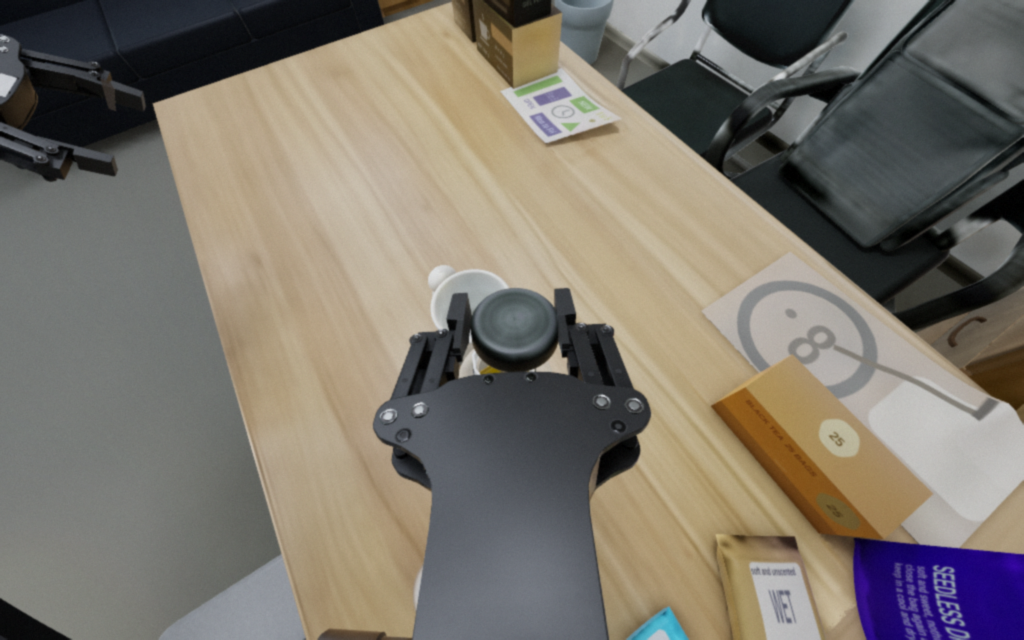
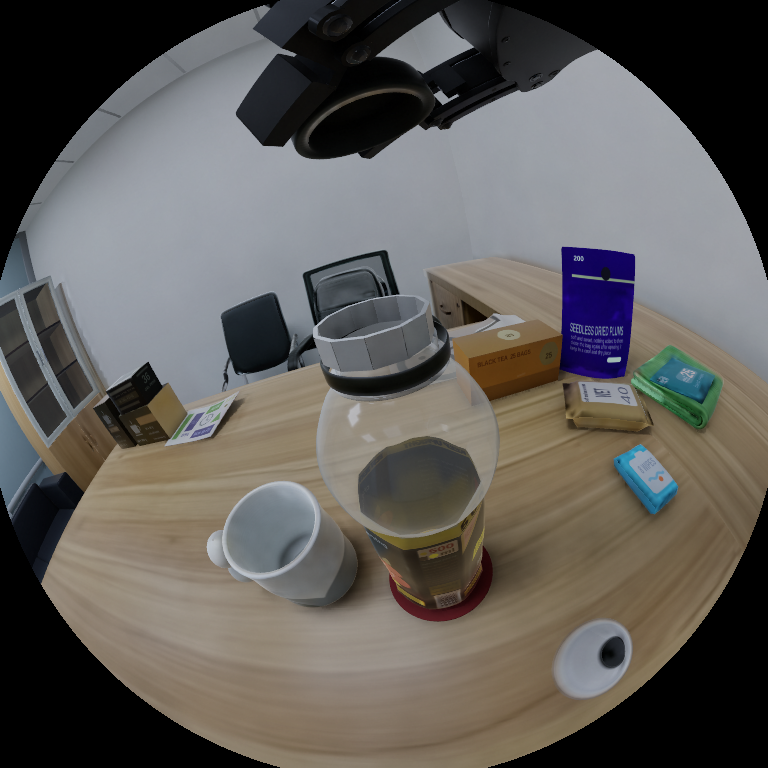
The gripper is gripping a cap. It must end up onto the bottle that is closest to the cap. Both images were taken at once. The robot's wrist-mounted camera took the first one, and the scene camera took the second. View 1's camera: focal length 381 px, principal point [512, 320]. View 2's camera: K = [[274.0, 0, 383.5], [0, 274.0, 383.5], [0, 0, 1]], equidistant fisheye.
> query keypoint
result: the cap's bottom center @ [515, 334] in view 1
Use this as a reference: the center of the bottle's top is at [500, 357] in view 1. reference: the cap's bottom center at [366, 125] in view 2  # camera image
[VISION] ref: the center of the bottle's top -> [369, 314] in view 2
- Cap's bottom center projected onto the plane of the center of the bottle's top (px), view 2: [410, 300]
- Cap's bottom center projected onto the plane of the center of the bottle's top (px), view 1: [516, 372]
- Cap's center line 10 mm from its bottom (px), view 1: [514, 322]
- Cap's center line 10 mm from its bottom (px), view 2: [353, 101]

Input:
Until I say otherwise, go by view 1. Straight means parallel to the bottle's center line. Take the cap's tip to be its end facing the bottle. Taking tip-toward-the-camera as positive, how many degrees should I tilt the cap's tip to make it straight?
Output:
-10 degrees

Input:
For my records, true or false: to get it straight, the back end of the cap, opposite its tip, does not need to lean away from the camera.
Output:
True
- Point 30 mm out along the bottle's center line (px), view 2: [342, 214]
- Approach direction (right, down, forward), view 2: [0.23, 0.82, 0.53]

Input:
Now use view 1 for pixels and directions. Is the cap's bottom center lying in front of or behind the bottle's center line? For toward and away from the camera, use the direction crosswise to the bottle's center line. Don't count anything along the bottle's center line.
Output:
In front

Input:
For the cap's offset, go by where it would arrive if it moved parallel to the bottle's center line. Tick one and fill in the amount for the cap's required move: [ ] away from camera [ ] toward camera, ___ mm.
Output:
Away from camera, 10.1 mm

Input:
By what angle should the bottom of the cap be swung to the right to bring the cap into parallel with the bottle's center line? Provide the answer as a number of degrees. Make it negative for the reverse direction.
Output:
1
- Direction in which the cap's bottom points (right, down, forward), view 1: [0.02, 0.59, 0.81]

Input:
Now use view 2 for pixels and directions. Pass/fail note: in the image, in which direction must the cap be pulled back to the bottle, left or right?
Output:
Left

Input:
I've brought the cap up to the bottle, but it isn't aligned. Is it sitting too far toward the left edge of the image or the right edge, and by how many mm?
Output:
The right edge, 12.7 mm
